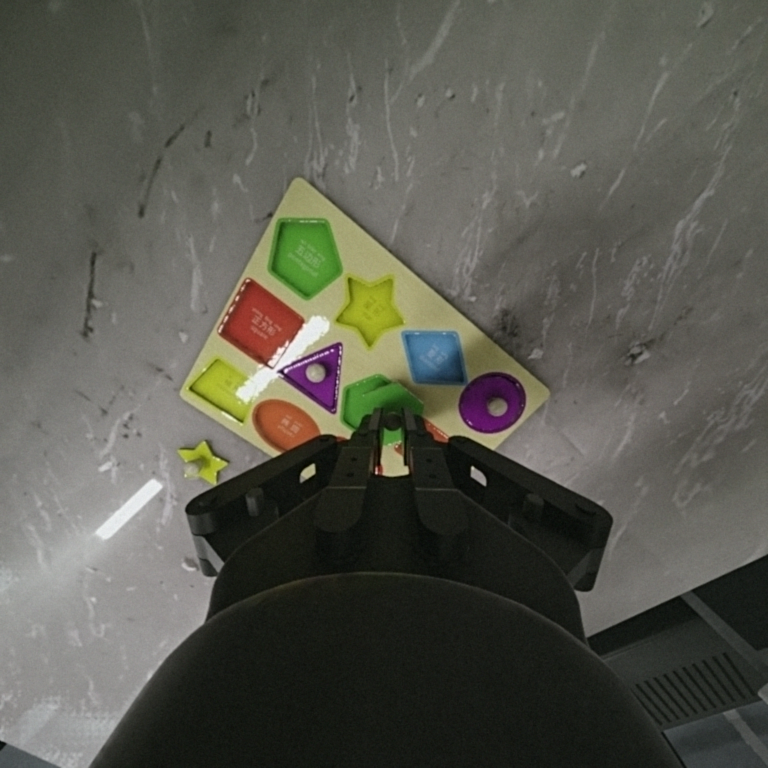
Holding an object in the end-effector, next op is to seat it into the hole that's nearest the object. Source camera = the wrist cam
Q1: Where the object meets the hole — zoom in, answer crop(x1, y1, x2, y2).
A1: crop(290, 330, 480, 520)
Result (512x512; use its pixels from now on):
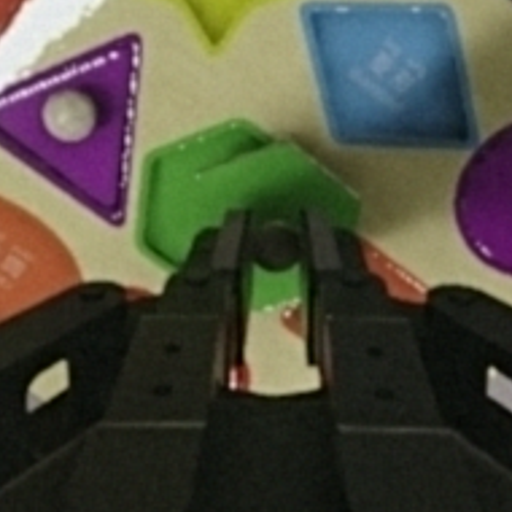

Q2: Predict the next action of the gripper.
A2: Shift the object 12 mm to the left and 1 mm further from the camera. Then push it straight in.

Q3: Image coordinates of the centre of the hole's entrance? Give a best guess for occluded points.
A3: [228, 214]

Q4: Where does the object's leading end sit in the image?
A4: [270, 227]

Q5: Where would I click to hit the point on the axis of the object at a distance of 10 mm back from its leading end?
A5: [270, 243]

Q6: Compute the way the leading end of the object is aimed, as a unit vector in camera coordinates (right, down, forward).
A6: [0.04, -0.29, 0.96]

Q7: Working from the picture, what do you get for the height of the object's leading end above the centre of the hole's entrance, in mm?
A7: 9 mm

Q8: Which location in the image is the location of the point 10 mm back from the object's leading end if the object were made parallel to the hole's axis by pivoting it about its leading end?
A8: [270, 242]

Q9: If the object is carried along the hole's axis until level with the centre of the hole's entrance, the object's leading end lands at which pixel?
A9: [271, 214]
